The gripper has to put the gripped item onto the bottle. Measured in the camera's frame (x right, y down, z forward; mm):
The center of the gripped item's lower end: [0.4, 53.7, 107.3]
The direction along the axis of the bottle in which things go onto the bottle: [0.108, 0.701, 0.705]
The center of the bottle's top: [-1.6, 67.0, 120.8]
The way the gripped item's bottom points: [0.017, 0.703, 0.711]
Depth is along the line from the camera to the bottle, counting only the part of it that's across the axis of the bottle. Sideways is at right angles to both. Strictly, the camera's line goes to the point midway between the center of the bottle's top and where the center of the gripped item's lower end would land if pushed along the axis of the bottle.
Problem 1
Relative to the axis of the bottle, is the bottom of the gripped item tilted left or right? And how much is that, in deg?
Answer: Left, 4.9 degrees
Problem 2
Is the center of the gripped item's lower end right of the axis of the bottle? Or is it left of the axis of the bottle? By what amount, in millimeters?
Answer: Right, 4 mm
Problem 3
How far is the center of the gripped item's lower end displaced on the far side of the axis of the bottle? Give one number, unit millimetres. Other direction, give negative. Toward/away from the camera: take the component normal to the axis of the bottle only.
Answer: -2
